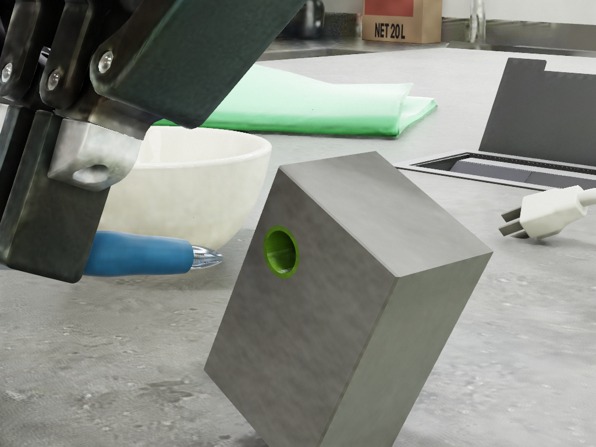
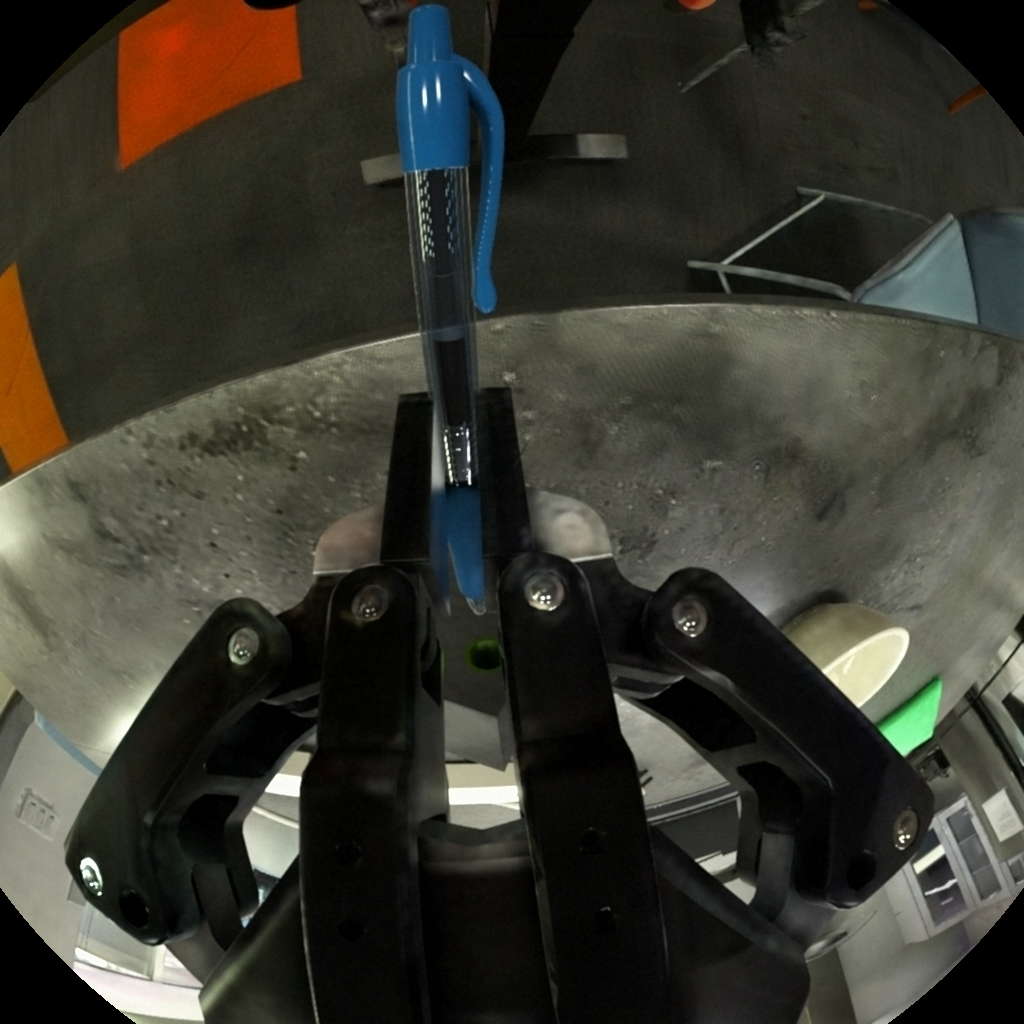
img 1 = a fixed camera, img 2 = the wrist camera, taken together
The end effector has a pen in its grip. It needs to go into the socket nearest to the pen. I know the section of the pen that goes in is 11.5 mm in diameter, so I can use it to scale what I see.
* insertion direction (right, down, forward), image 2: [0.04, 0.84, 0.54]
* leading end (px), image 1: [219, 257]
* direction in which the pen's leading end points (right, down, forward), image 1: [0.72, 0.05, 0.70]
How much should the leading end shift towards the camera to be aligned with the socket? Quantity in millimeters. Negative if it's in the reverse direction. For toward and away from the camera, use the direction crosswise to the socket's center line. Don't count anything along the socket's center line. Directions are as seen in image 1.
-1.4
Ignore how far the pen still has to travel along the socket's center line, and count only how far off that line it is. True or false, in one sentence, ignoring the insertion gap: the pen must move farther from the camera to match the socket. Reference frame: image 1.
True, it must move farther from the camera.
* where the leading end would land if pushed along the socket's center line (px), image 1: [282, 243]
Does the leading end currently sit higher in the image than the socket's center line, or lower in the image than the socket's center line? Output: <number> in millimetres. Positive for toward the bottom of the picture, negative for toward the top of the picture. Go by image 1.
-2.3
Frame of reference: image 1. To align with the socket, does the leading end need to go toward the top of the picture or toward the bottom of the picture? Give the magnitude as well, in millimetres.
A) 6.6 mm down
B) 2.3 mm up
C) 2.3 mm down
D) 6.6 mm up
C
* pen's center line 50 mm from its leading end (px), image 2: [464, 484]
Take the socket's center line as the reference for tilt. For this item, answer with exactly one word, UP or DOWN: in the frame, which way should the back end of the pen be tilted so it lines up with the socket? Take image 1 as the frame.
DOWN
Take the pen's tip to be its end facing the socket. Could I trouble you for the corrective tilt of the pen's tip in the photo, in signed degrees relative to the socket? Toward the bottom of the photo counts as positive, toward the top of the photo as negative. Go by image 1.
-11°
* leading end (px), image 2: [480, 611]
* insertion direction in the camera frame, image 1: [0.73, -0.15, 0.67]
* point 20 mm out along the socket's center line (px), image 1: [229, 263]
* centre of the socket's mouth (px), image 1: [280, 252]
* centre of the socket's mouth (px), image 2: [487, 654]
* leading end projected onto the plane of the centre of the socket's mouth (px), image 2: [486, 660]
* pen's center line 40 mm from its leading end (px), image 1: [101, 253]
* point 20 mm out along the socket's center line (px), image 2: [482, 614]
